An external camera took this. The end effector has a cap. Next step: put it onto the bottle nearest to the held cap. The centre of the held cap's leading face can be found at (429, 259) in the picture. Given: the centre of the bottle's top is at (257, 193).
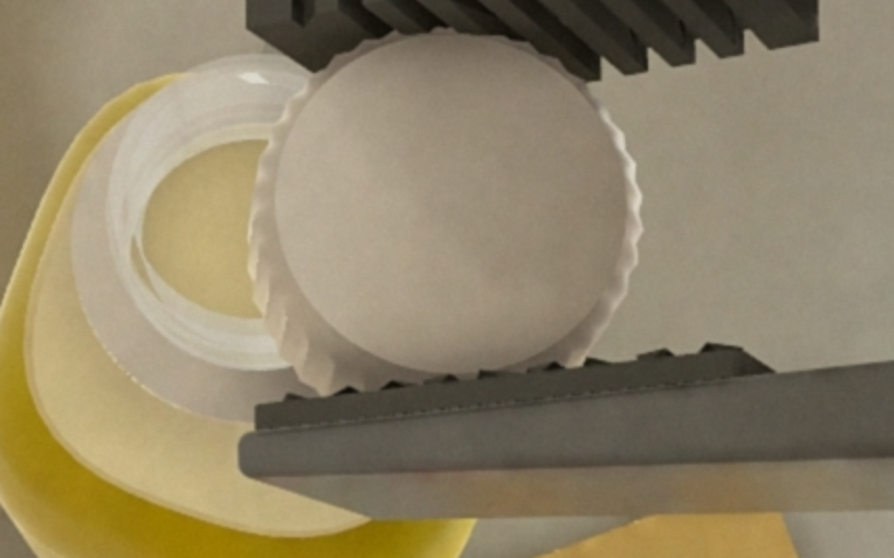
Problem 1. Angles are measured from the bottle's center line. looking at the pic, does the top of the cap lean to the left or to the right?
right
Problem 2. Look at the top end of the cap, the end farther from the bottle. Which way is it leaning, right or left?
Right
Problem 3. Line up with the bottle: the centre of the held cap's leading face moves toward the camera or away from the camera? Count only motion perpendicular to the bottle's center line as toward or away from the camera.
away
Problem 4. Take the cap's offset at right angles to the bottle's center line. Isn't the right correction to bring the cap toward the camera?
No
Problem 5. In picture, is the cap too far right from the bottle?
Yes
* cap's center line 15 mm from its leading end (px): (450, 203)
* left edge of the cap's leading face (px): (247, 238)
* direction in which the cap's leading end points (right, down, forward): [-0.03, 0.16, 0.99]
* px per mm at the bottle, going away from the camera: 11.2
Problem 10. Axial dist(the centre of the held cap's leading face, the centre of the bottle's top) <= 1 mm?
no
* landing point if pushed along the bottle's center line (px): (425, 274)
